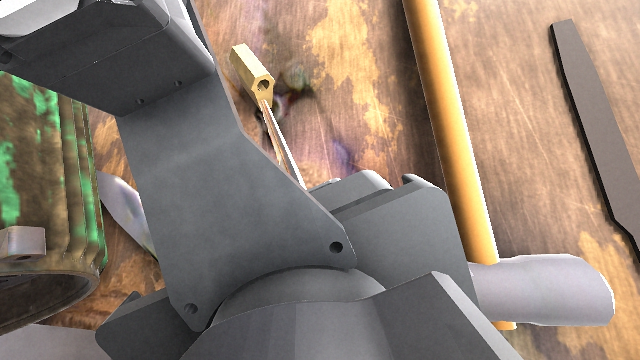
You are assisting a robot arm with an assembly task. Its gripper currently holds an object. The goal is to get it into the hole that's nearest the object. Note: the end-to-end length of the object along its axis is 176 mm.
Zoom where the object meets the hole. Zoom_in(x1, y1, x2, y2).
zoom_in(220, 50, 320, 150)
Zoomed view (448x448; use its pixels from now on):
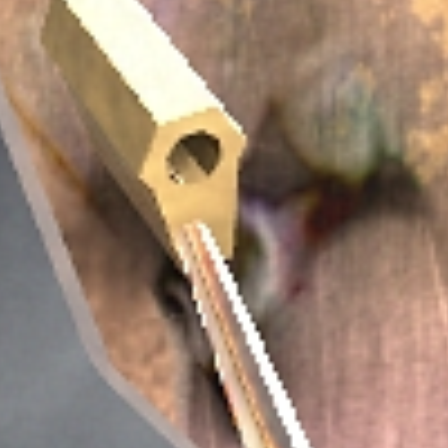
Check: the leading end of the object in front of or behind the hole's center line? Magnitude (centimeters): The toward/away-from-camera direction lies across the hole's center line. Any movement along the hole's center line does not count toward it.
0.37 cm in front
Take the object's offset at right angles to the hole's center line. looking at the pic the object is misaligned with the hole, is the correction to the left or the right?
to the right
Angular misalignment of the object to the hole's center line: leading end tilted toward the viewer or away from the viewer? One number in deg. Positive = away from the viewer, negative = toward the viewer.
-4.5
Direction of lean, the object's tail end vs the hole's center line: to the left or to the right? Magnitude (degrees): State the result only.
13.1° left
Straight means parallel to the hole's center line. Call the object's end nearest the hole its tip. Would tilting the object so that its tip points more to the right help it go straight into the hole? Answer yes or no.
no
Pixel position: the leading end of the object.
(191, 233)
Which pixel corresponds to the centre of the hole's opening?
(194, 158)
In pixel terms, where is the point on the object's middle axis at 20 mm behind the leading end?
(227, 325)
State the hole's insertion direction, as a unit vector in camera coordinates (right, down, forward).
[-0.56, -0.76, 0.34]
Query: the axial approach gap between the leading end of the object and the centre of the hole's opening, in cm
1.69
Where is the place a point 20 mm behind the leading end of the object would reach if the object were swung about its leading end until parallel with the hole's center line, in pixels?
(246, 308)
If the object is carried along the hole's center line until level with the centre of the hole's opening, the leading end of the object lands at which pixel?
(148, 174)
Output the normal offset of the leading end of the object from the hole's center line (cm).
0.93
